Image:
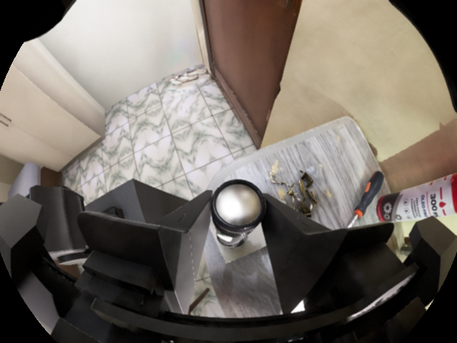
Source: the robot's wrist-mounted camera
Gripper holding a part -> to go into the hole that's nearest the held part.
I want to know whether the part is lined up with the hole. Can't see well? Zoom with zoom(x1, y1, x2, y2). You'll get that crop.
zoom(180, 210, 280, 310)
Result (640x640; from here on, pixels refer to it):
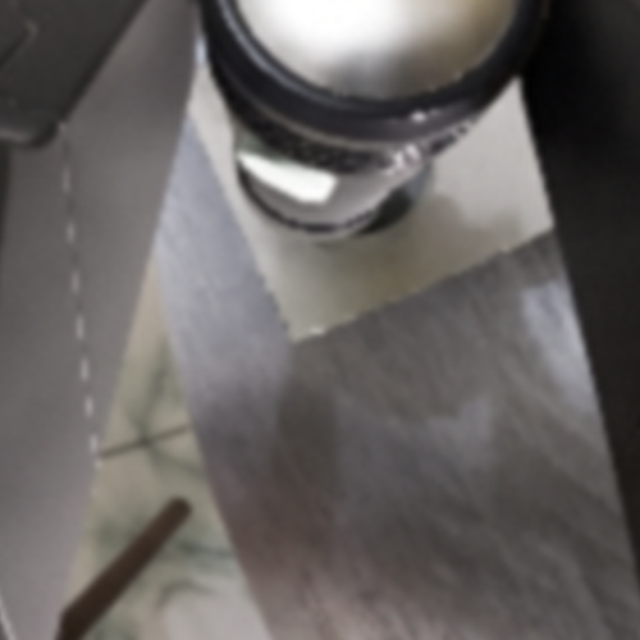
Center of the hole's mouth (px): [352, 173]
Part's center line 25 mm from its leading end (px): [323, 137]
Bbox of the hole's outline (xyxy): [270, 93, 435, 253]
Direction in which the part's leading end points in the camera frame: [-0.05, 0.53, 0.85]
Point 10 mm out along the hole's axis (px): [351, 180]
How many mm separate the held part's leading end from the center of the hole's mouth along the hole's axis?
Unclear from nearly end-on: roughly 0 to 15 mm. A side view would help.
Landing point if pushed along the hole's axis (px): [316, 161]
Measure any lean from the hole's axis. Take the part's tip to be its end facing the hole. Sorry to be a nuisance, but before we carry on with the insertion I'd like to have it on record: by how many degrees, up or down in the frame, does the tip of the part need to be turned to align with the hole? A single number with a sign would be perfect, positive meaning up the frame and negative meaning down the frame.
+16°
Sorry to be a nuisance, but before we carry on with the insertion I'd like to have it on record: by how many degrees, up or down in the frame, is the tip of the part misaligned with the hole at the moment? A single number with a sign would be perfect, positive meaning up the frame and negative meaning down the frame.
-16°
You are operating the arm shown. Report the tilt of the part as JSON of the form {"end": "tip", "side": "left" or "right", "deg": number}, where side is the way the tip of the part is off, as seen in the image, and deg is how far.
{"end": "tip", "side": "left", "deg": 6}
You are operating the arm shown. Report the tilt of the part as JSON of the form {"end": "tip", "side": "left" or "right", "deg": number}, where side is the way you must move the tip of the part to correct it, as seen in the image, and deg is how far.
{"end": "tip", "side": "right", "deg": 6}
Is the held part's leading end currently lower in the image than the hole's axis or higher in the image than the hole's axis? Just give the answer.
Higher
